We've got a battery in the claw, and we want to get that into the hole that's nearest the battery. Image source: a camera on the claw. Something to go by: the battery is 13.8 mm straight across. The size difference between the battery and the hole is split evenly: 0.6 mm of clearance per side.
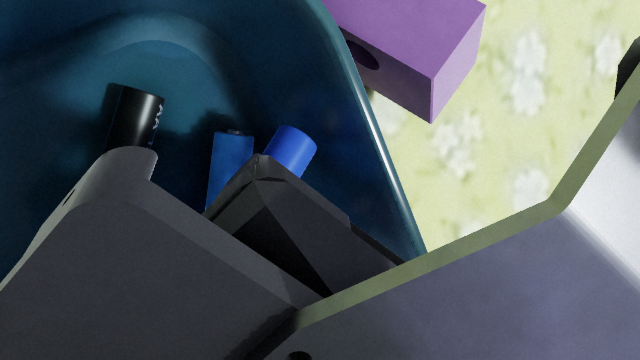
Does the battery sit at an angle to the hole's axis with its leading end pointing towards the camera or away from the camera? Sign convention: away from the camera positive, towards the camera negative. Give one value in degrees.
11

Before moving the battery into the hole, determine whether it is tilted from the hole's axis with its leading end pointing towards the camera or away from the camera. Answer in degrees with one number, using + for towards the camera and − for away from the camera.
-11

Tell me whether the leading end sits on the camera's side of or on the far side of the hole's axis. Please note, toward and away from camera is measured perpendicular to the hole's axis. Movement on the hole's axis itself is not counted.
Camera's side

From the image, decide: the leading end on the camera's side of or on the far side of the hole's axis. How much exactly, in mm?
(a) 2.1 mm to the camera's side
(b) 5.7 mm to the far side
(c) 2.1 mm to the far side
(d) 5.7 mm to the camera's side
a

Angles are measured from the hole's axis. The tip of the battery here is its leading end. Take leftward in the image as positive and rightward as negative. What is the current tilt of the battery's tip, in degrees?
5°

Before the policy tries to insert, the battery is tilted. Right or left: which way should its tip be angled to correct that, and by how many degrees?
Right, 5 degrees

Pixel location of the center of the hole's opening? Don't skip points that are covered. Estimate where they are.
(360, 55)

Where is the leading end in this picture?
(300, 133)

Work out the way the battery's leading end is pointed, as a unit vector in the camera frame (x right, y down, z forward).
[0.48, -0.82, 0.30]

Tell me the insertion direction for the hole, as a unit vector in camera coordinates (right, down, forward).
[0.59, -0.80, 0.11]

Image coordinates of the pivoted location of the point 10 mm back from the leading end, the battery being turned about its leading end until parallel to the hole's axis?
(282, 159)

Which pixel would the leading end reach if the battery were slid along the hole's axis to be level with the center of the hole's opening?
(361, 53)

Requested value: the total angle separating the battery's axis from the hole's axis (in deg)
12
